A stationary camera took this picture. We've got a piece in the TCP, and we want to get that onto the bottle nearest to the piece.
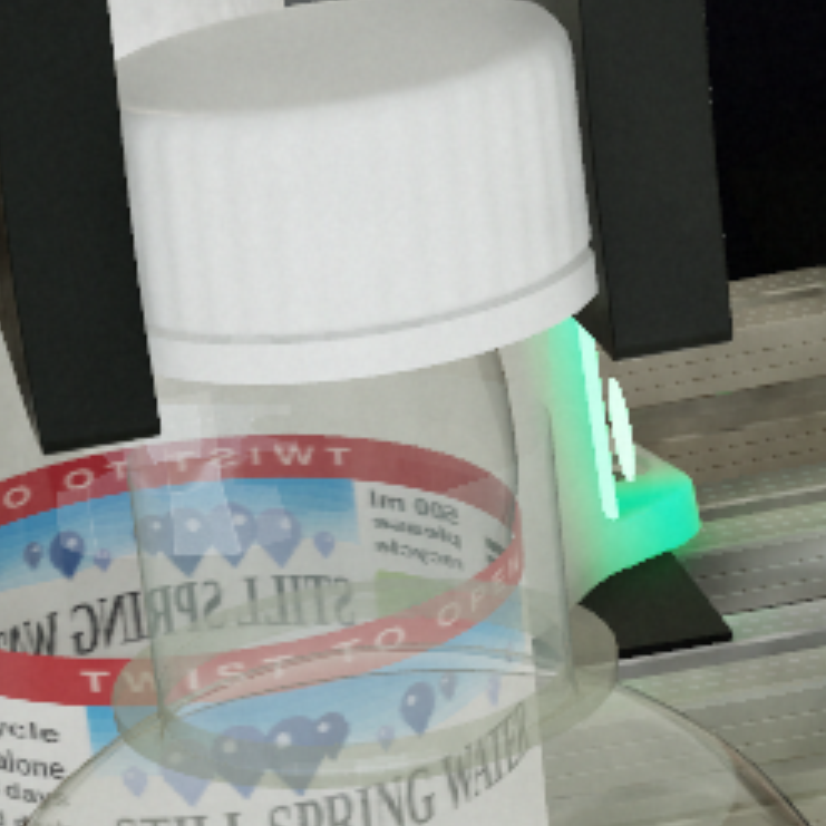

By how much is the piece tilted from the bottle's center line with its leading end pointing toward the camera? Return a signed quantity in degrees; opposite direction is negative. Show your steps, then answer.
If it were straight, the piece would be seen about 74° from end-on
It's seen about 74° from end-on
Its top leans 74 - 74 = 0°
Answer: 0
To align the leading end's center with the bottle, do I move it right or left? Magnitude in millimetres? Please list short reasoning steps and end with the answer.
Leading end at [350, 303], bottle at [361, 663]
Gap along the axis ≈ 21.5 mm
Pushed straight on, it lands at [386, 653]
Its miss has a component of 26.1 px right
Scale that way ≈ 17.13 px/mm
Offset = 26.1 / 17.13 = 1.5 mm
Answer: 1.5 mm left
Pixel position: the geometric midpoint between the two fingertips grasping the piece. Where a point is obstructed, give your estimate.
[349, 348]
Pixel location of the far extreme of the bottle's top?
[352, 576]
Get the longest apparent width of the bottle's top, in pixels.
507
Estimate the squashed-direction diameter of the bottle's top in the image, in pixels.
184
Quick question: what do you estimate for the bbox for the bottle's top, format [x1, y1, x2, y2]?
[111, 573, 617, 764]
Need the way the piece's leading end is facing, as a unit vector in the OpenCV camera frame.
[0.15, 0.91, 0.37]
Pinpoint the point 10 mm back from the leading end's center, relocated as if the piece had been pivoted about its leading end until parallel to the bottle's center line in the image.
[332, 132]
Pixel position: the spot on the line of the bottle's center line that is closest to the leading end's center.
[324, 312]
